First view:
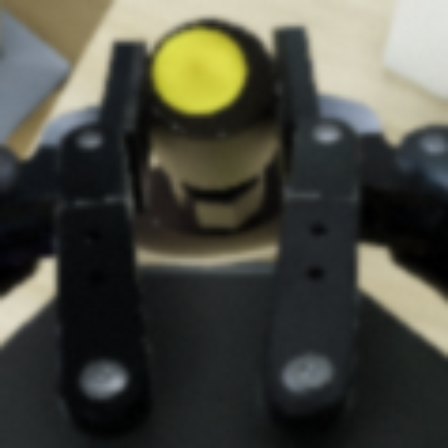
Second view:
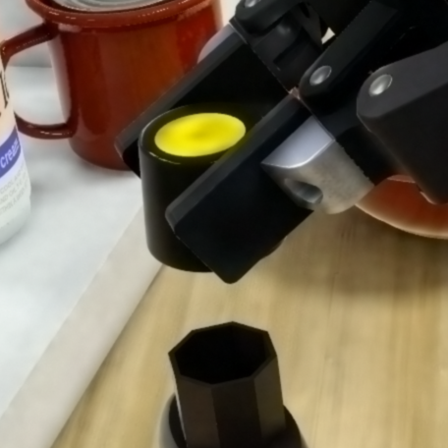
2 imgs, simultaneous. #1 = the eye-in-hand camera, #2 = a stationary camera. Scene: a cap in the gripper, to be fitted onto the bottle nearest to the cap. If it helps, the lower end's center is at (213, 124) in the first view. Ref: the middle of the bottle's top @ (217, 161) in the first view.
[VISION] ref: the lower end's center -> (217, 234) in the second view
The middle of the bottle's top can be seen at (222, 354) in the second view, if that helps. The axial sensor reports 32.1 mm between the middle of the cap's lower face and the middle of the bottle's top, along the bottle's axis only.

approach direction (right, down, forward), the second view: [0.10, 0.80, 0.60]
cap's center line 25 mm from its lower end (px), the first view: (209, 78)
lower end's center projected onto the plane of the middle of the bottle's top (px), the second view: (234, 349)
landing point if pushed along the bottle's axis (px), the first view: (219, 172)
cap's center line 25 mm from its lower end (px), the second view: (203, 134)
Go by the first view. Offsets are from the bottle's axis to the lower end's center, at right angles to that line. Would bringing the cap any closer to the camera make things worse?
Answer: Yes
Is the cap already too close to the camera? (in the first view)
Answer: Yes
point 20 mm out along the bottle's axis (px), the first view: (213, 132)
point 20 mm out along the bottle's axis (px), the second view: (211, 284)
